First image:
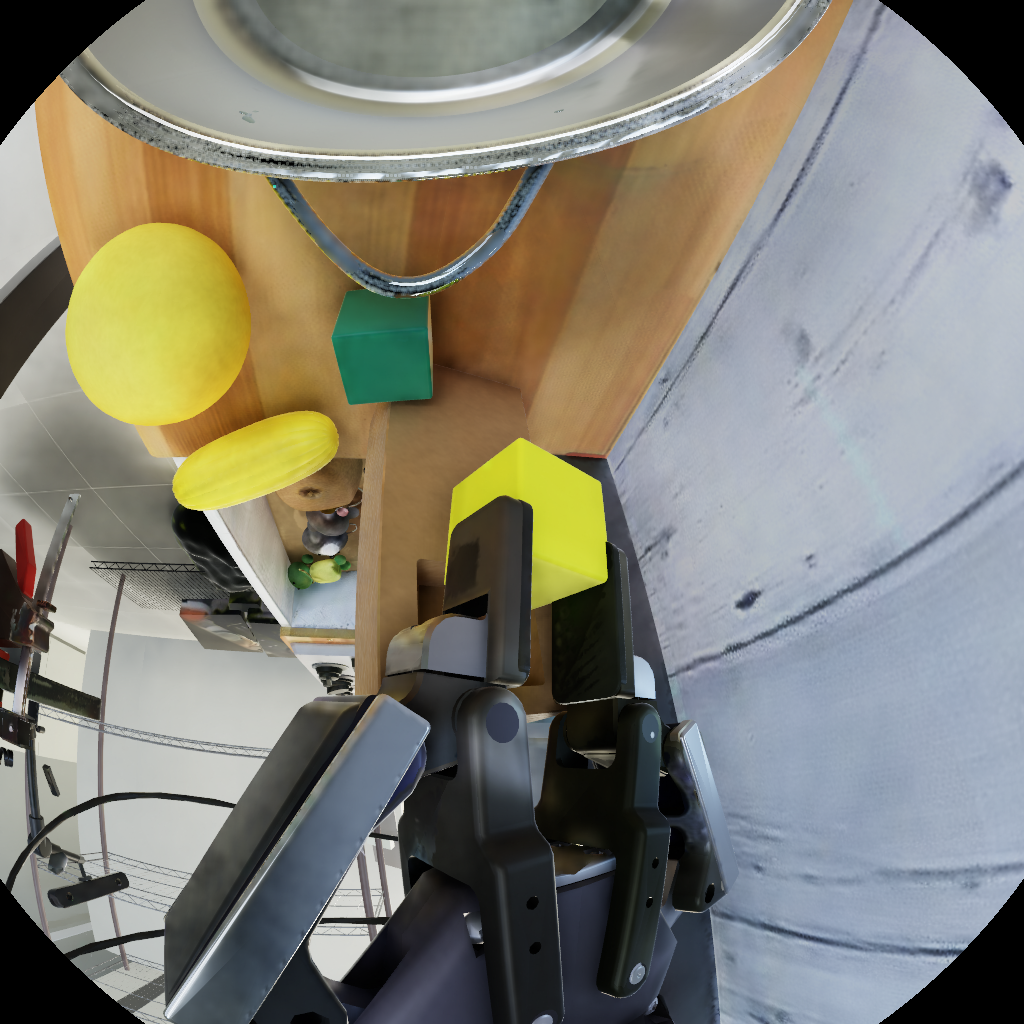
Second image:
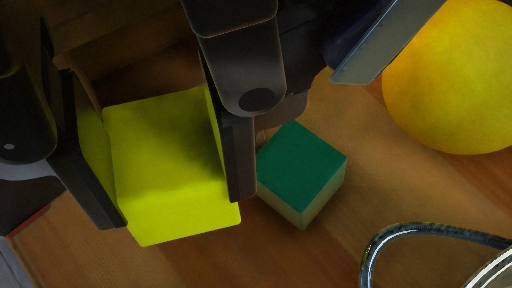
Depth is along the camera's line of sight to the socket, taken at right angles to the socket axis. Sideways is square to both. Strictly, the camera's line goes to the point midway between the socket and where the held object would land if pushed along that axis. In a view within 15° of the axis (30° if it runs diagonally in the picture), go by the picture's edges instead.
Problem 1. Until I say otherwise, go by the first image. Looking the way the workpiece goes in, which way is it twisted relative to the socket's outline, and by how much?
Clockwise, 5°

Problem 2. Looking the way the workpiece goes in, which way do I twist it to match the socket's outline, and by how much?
Counterclockwise, 5°

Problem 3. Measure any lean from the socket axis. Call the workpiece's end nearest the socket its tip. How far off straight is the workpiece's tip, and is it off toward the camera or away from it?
5°, toward the camera

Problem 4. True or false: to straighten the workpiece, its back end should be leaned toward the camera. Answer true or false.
true

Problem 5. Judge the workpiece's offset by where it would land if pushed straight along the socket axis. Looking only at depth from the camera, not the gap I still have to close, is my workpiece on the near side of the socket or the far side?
It's on the far side.

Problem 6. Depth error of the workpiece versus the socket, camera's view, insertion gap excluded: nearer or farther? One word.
farther

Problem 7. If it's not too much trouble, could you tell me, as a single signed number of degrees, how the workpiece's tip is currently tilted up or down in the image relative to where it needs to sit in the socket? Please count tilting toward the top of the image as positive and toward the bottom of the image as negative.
+13°

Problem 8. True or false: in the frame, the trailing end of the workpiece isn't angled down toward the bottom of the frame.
False

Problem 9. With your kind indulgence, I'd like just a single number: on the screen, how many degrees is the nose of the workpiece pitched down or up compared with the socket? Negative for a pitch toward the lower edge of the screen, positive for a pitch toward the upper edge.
+13°

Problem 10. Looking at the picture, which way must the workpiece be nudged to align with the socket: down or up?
Down

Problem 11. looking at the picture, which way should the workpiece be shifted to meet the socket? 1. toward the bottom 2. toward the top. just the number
1

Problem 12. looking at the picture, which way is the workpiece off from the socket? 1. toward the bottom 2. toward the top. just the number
2
